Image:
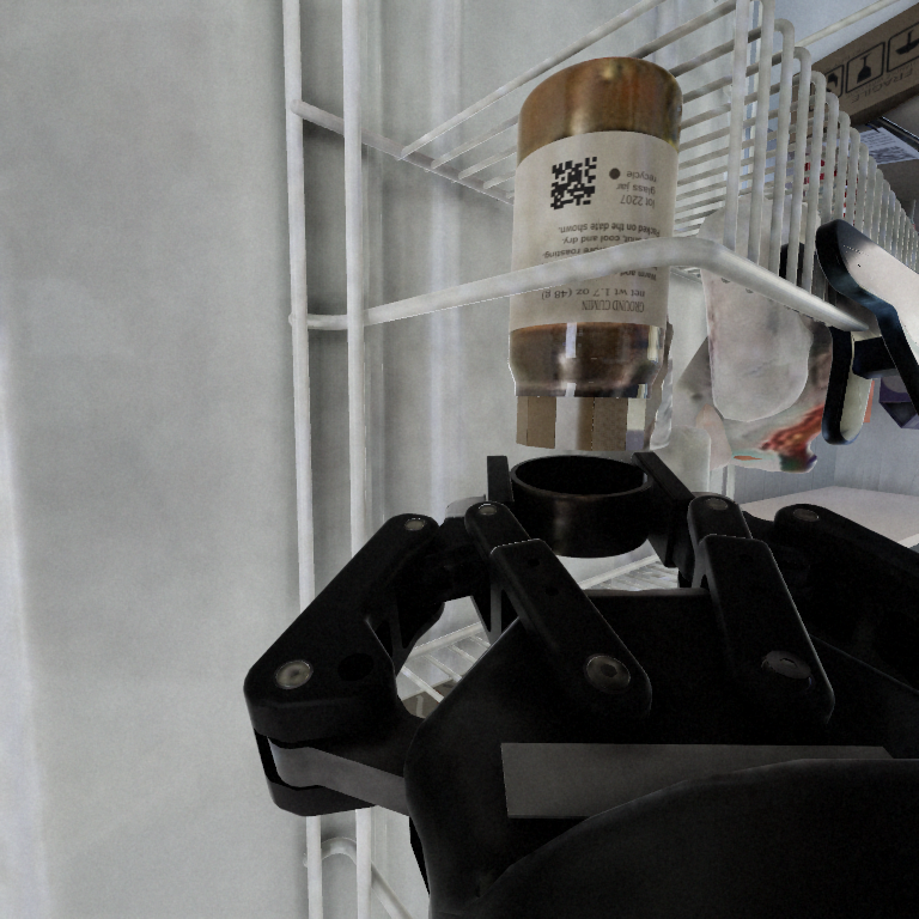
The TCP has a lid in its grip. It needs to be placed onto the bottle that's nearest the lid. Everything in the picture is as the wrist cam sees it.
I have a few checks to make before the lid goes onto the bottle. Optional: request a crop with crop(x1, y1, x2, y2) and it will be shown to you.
crop(420, 310, 680, 570)
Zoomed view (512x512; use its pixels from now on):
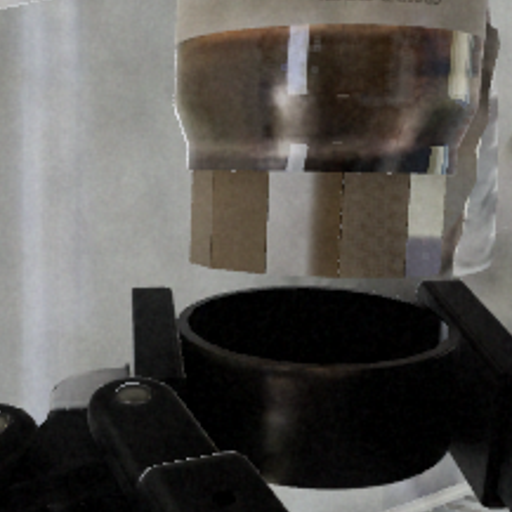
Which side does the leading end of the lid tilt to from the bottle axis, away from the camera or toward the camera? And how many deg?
10° toward
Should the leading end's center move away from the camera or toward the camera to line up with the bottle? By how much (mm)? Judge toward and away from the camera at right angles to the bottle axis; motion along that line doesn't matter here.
Can't tell exactly from this view: somewhere between 8.0 mm toward and 12.0 mm away. I'd look again from closer, or from another side.
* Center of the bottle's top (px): (312, 266)
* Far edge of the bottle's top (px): (313, 257)
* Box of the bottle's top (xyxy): [192, 256, 439, 277]
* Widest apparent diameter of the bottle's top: 248 px
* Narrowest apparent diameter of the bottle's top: 19 px
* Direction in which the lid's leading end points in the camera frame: [-0.03, -0.96, -0.27]
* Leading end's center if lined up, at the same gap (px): (310, 321)
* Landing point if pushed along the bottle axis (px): (316, 266)
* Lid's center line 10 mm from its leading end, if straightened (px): (310, 382)
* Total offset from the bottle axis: 0.5 mm
